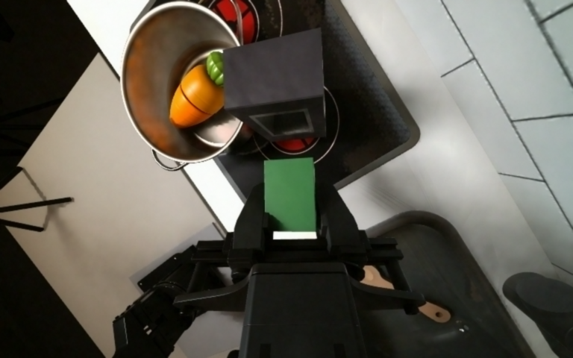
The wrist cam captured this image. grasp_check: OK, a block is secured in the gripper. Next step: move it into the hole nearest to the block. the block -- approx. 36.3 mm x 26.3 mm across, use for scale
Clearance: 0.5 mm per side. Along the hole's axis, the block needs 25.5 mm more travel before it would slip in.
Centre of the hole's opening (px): x=286, y=125
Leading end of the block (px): x=292, y=164
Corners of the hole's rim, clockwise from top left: x=254, y=117, x=303, y=111, x=310, y=131, x=274, y=135
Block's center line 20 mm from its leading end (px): x=293, y=196
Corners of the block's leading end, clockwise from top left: x=264, y=160, x=313, y=157, x=314, y=168, x=278, y=170
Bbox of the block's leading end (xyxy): [264, 157, 314, 170]
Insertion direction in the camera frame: [-0.04, -1.00, 0.03]
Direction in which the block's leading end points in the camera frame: [-0.02, -0.99, 0.11]
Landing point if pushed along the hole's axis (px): x=291, y=124
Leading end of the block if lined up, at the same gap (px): x=287, y=165

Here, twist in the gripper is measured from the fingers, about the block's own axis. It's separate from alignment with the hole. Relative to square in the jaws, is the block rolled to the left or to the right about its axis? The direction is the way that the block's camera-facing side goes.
Left

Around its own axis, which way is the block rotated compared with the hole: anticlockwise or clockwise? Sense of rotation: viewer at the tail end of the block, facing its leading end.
Clockwise

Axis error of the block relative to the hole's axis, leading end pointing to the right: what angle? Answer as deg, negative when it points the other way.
1

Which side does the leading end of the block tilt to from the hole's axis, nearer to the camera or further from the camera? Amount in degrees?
5° further
